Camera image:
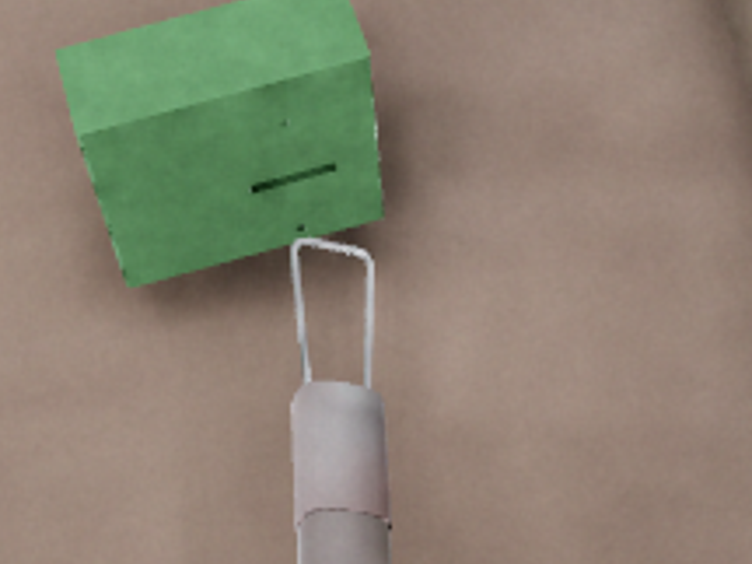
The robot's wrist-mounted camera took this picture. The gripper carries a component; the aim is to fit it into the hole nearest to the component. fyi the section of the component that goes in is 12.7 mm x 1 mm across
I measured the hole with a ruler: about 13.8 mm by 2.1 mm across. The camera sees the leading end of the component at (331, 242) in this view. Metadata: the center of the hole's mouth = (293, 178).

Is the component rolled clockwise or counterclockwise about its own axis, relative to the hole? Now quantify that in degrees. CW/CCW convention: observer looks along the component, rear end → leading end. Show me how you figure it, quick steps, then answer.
Across its leading end, its midline runs from (294, 235) to (368, 250)
Matched to the hole, that would run from (293, 246) to (370, 239)
So it's rolled about 24° clockwise
Answer: 24 deg clockwise
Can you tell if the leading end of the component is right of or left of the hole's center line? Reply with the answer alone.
right
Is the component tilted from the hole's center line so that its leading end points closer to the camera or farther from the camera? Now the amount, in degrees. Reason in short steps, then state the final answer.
If it were straight, the component would be seen about 56° from end-on
It's seen about 48° from end-on
Its rear end leans 56 - 48 = 8° closer to the camera, so its leading end points farther from the camera
Answer: 8 deg farther
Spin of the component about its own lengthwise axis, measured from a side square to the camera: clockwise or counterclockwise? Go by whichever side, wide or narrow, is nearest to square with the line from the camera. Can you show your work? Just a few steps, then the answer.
Across its leading end, its midline runs from (294, 235) to (368, 250)
Square to the camera, that would run from (293, 244) to (370, 241)
So it's rolled about 20° clockwise
Answer: clockwise
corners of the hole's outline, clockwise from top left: (247, 186), (336, 161), (337, 170), (249, 194)
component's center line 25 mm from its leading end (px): (337, 381)
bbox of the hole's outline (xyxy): [247, 161, 337, 194]
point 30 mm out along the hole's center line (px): (348, 342)
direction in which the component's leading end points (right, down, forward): [-0.02, -0.77, 0.64]
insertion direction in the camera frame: [-0.26, -0.80, 0.54]
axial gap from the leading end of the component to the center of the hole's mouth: 14.4 mm
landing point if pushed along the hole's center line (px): (305, 166)
